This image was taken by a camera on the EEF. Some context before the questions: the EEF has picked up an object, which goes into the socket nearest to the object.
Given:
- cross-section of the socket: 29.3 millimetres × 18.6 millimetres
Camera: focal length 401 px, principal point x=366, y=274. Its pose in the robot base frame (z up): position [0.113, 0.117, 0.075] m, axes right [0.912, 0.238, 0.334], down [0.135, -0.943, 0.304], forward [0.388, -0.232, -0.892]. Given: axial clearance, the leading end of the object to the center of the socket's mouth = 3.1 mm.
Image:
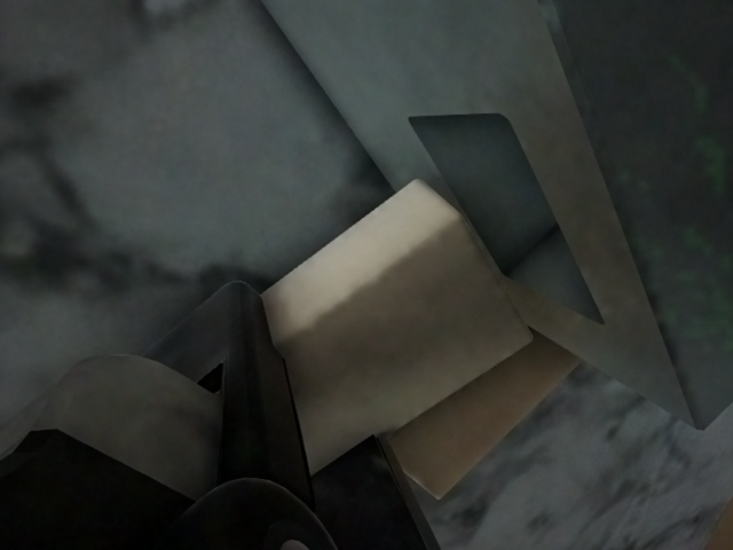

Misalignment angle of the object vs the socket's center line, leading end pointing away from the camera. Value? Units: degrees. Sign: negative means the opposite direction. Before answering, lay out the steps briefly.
If it were straight, the object would be seen about 74° from end-on
It's seen about 84° from end-on
Its back end leans 84 - 74 = 10° away from the camera, so its leading end points towards the camera
Answer: -10

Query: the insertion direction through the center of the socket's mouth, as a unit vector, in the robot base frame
[0.60, 0.80, 0.00]

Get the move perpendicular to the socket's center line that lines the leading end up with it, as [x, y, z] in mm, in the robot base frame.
[-4.9, 3.7, 6.3]

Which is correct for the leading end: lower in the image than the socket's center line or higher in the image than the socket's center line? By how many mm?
Lower, 1.4 mm

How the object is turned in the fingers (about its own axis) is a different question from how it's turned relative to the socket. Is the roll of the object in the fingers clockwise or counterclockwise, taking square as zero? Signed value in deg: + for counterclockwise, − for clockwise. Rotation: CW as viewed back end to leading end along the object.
-3

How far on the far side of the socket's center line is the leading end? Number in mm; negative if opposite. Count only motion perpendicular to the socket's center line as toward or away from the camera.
8.7

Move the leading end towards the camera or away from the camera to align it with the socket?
Towards

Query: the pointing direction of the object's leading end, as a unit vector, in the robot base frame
[0.60, 0.77, 0.21]

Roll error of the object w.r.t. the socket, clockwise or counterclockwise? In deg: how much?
Clockwise, 3 degrees

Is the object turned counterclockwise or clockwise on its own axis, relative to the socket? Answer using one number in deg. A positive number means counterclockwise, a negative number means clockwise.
-3
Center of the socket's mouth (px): x=504, y=219
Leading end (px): x=478, y=258
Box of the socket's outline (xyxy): [405, 112, 607, 327]
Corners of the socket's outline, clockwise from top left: x=405, y=116, x=505, y=112, x=607, y=327, x=503, y=275
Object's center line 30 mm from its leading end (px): x=310, y=375
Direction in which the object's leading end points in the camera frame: [0.80, -0.58, -0.13]
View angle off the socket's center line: 68 degrees
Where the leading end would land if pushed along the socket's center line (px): x=494, y=244
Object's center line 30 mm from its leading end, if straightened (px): x=319, y=405
